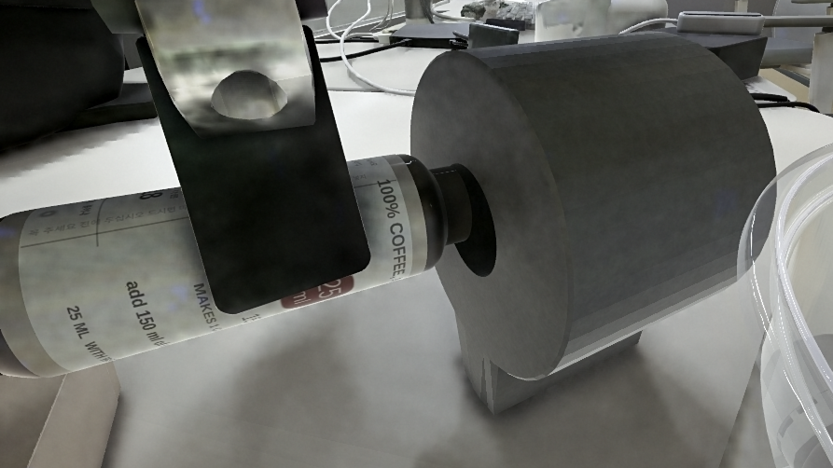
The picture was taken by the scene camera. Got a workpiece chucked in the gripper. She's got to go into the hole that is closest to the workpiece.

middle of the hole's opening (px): (467, 220)
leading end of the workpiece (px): (454, 203)
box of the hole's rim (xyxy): [443, 163, 496, 276]
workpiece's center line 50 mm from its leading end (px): (171, 265)
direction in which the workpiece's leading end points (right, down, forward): [0.88, -0.20, 0.43]
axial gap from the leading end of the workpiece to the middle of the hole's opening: 3.3 mm
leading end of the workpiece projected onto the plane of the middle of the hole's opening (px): (468, 200)

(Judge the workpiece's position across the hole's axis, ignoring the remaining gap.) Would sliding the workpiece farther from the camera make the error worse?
No

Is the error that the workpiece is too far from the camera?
No

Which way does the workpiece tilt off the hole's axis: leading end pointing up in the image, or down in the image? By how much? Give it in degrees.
down, 2.1°

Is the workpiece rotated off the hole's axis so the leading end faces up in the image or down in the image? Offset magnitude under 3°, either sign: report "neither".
neither

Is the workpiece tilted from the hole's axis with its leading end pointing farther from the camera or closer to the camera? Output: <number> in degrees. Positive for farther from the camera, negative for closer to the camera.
+1.3
